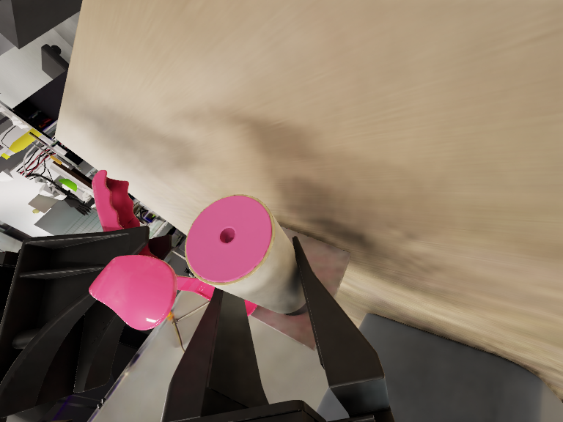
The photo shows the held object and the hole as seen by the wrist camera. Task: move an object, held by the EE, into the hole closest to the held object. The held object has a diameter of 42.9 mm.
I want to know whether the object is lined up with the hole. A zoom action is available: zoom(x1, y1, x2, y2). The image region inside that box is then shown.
zoom(210, 170, 400, 360)
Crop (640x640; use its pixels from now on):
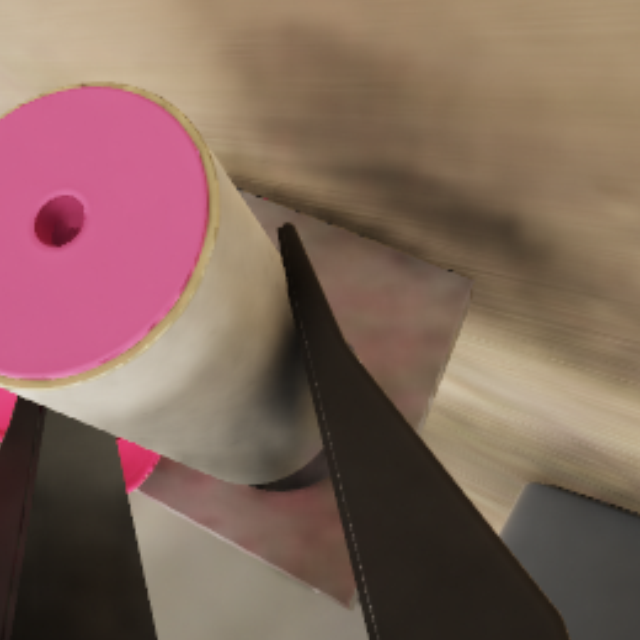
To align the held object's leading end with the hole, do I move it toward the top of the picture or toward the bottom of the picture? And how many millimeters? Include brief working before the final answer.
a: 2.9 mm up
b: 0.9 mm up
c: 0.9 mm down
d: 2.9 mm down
Leading end at (253, 384), hole at (279, 395)
Gap along the axis ≈ 24.0 mm
Pushed straight in, it lands at (267, 408)
Its miss has a component of 11.8 px toward the bottom of the picture
Scale that way ≈ 4.03 px/mm
Offset = 11.8 / 4.03 = 2.9 mm
So: a
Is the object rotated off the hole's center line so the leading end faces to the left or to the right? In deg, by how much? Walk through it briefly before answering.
Leading end at (253, 384)
50 mm back along its center line: (182, 325)
If it were straight, that would be at (212, 315)
The difference has a component of 29.4 px to the left
At about 5.46 px/mm, that's 29.4 / 5.46 = 5.4 mm
Its back end leans asin(5.4 / 50) = 6° that way, so its leading end points to the right
So: Right, 6°
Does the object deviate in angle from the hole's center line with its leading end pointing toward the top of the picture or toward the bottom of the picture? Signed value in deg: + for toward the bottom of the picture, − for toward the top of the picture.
-2
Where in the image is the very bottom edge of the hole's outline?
(281, 491)
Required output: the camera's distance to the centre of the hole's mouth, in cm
22.7 cm
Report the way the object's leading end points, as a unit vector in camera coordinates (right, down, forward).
[0.27, 0.46, 0.85]
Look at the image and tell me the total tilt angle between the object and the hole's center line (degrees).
6°
